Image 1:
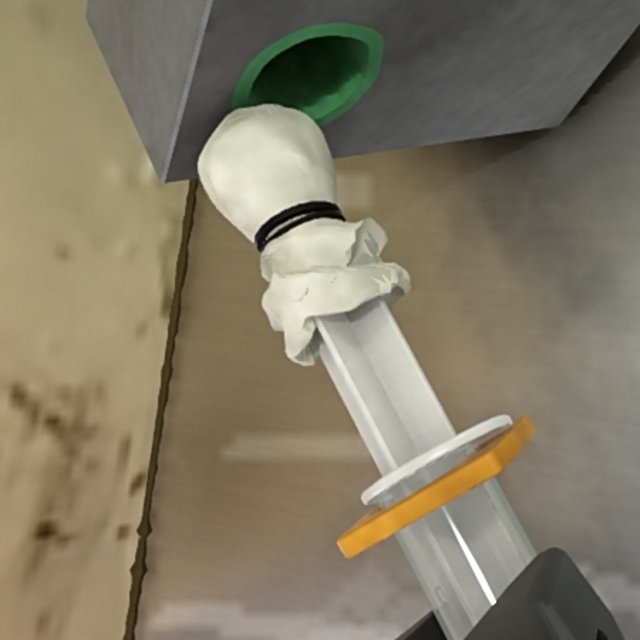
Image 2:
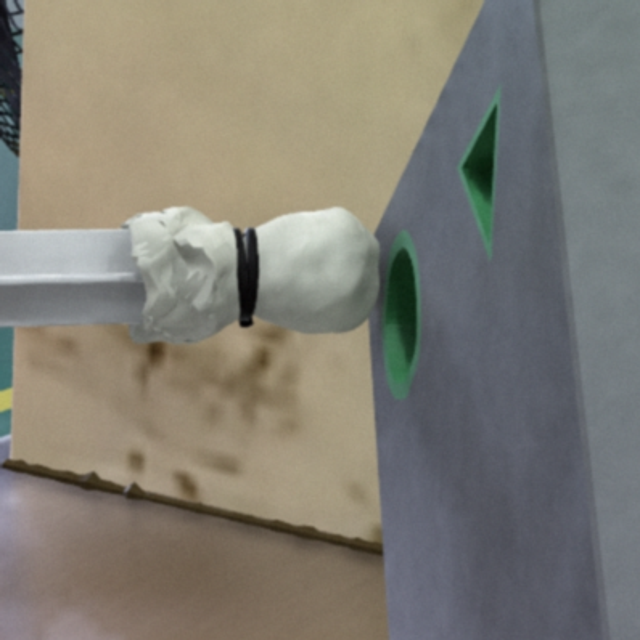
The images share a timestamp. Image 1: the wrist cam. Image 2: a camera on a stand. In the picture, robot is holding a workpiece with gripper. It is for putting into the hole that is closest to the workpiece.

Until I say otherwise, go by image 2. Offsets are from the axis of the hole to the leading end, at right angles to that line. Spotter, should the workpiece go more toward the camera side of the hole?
Yes
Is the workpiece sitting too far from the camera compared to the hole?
Yes
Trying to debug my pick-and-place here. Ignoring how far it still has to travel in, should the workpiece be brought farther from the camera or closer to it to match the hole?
Closer
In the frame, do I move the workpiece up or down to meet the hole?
down
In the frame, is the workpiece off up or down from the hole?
up
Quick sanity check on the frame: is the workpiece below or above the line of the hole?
Above
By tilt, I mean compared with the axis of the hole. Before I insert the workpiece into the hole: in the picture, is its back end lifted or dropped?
Dropped
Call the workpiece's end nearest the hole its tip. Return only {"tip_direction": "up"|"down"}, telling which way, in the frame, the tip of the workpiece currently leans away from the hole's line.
{"tip_direction": "up"}
